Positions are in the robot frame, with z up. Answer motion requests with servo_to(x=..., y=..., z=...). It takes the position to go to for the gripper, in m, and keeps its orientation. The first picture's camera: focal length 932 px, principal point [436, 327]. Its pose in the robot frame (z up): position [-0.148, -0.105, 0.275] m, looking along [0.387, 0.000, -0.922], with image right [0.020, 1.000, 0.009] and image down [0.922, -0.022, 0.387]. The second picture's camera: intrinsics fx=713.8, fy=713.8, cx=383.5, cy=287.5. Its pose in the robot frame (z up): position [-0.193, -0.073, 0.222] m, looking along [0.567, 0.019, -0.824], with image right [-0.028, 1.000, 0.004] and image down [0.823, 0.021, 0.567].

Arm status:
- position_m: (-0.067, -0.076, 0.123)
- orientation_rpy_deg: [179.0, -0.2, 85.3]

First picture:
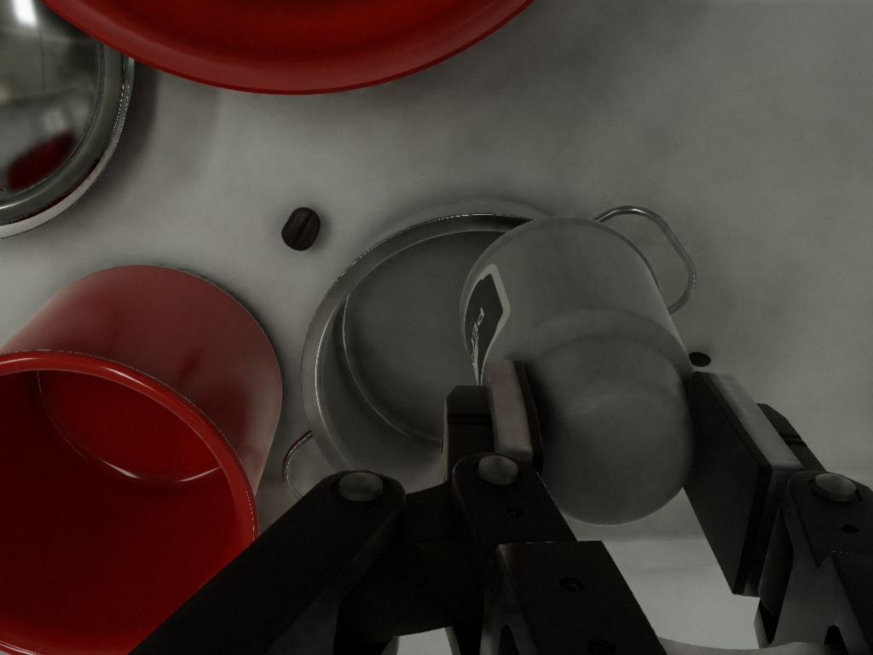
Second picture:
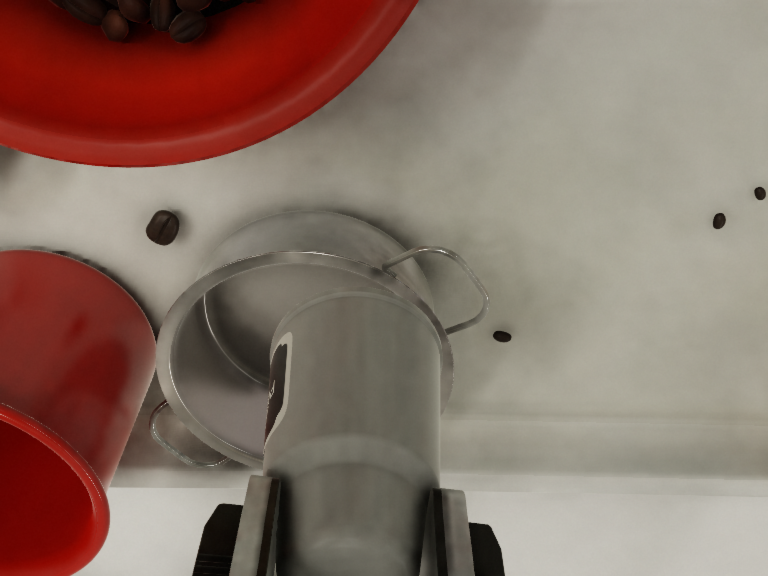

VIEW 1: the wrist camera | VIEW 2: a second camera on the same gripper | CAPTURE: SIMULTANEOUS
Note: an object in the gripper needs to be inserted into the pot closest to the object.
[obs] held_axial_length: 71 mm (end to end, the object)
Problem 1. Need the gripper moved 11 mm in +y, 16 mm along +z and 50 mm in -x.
servo_to(x=-0.117, y=-0.065, z=0.139)
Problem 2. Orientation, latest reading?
[179.0, -0.2, 85.3]
